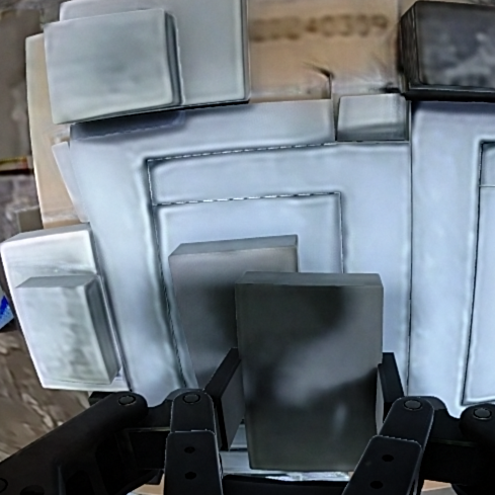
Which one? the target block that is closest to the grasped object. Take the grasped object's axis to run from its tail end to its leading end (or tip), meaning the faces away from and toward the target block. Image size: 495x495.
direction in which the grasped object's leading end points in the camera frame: [0.03, -0.15, 0.99]
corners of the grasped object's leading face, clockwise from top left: [244, 270], [381, 271], [374, 447], [257, 443]
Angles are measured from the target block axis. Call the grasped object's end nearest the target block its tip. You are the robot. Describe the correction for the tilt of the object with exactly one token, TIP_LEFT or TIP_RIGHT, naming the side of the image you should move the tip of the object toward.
TIP_LEFT
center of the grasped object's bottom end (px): [313, 368]
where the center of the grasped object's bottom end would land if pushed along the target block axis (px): [313, 352]
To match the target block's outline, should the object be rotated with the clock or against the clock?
against
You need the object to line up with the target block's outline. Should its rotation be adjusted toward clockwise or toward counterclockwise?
It should be adjusted toward counterclockwise.
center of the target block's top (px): [242, 344]
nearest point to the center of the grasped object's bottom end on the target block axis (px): [238, 359]
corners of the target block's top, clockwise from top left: [166, 253], [296, 245], [312, 418], [202, 420]
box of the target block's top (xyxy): [166, 245, 312, 420]
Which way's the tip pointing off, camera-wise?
Away from the camera.
